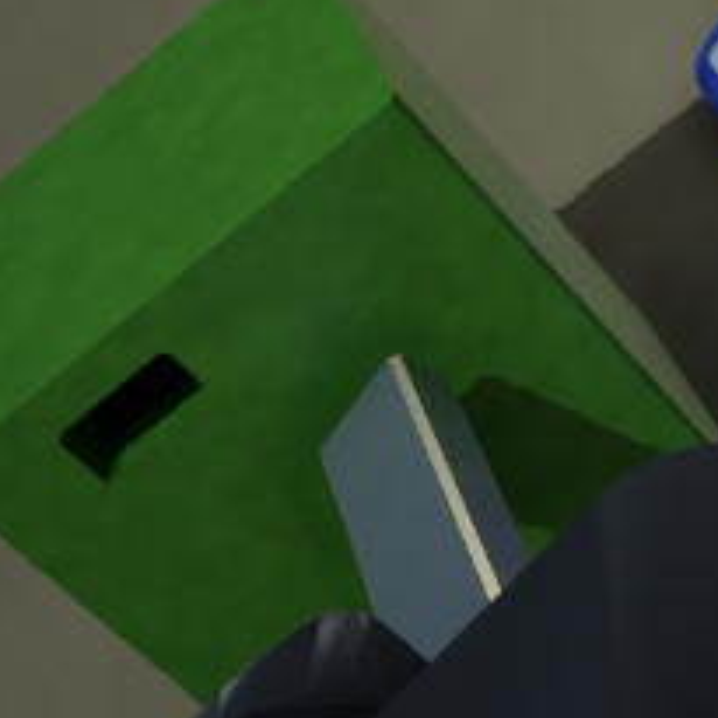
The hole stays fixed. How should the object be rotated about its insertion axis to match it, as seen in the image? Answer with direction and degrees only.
clockwise 17 degrees
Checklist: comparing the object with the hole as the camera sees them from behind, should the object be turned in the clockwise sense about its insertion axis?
Yes
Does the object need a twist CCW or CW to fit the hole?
It needs a 17° twist CW.
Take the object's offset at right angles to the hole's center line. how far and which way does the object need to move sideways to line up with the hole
19.7 mm left
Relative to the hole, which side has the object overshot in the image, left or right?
Right
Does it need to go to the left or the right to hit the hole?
left
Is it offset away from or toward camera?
Away
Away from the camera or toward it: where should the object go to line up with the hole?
Toward it
